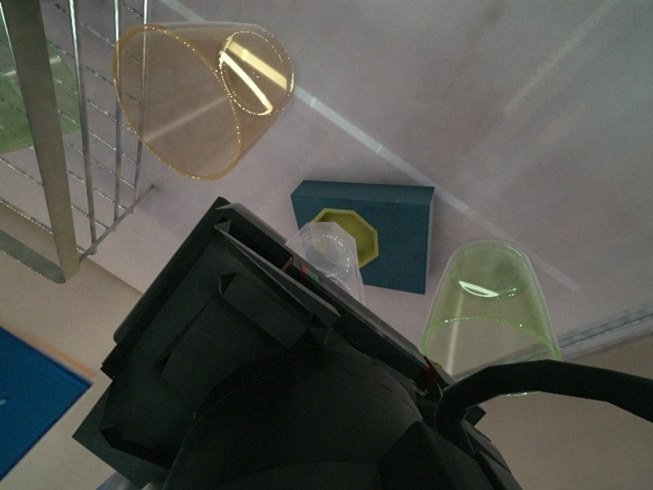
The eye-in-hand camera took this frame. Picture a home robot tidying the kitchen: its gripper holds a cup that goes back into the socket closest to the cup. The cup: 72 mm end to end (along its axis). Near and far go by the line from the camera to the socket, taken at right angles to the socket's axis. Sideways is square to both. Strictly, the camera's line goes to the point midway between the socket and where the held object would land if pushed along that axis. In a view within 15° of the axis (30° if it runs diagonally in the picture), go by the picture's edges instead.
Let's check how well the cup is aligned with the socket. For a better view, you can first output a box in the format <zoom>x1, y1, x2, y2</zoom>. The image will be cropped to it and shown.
<zoom>260, 160, 410, 310</zoom>
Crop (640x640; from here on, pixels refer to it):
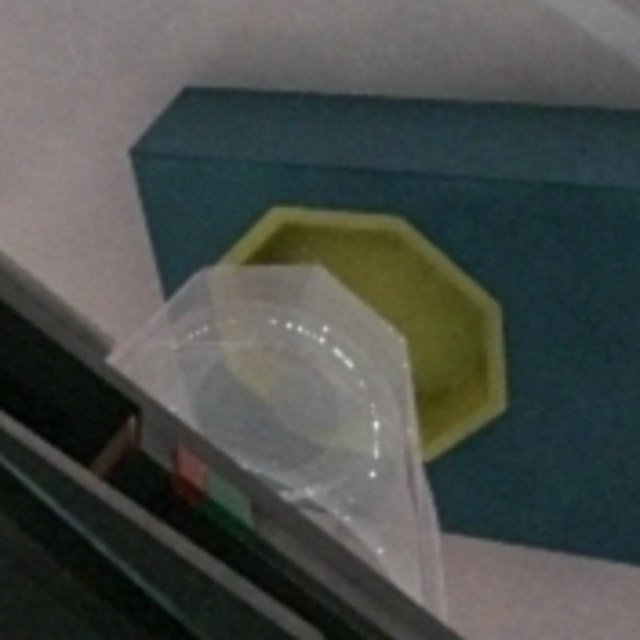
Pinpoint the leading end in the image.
(273, 390)
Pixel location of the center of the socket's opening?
(354, 340)
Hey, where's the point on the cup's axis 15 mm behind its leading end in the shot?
(258, 434)
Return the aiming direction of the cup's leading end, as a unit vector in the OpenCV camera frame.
[0.15, -0.43, 0.89]
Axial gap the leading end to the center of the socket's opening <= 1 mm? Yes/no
No
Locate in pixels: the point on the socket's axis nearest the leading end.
(303, 435)
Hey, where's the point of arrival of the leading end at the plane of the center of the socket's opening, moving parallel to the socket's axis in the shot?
(328, 297)
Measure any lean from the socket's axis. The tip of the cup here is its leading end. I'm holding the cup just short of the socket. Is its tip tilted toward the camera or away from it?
Away from the camera.
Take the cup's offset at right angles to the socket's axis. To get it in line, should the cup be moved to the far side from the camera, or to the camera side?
To the far side from the camera, 5.9 mm.
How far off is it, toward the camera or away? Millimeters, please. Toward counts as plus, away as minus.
+5.9 mm
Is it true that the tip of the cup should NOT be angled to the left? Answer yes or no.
yes
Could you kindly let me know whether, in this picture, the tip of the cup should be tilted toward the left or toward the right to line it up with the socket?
The tip should be tilted toward the right.
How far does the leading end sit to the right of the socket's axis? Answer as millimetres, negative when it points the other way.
-7.8
